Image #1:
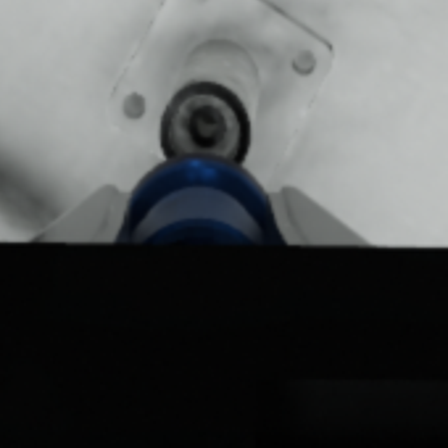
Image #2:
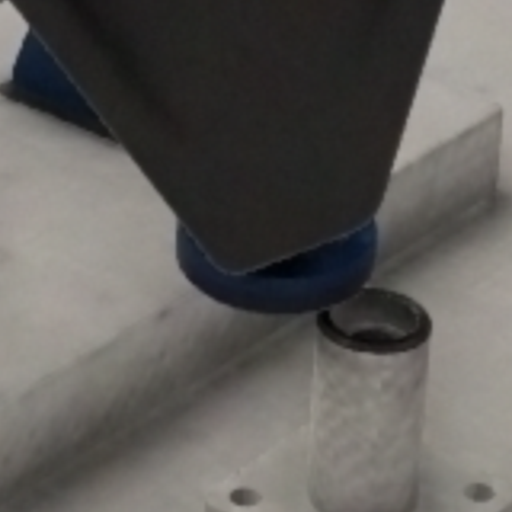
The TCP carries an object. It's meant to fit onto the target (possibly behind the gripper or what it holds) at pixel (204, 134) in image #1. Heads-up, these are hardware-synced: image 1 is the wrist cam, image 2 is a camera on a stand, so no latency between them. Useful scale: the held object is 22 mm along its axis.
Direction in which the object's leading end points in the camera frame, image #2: [-0.02, 0.91, 0.42]
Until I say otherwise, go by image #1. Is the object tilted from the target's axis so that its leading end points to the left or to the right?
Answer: Left
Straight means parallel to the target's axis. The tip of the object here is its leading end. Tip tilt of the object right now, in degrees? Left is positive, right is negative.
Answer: +5°
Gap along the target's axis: 3.6 mm
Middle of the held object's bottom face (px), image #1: (197, 242)
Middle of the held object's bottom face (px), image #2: (275, 259)
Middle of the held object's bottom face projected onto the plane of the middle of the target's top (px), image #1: (201, 226)
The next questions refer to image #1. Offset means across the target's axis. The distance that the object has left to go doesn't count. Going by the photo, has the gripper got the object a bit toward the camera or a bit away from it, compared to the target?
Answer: A bit away from the camera, 7.2 mm.
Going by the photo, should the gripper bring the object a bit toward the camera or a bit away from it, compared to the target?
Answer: A bit toward the camera, 7.2 mm.
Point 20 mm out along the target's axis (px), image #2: (390, 65)
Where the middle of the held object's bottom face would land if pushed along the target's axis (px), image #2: (273, 302)
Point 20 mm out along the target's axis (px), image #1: (181, 217)
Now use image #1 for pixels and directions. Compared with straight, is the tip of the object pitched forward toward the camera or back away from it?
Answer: The tip is pitched back away from the camera.
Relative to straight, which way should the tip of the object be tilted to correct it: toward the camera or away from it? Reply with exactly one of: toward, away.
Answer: toward
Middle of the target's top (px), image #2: (374, 315)
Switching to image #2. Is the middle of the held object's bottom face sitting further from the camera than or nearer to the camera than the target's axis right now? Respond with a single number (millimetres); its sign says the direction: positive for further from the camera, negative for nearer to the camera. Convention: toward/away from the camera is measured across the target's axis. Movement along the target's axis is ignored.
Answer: 0.8
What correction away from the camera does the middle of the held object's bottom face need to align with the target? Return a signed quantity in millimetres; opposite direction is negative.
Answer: -0.8
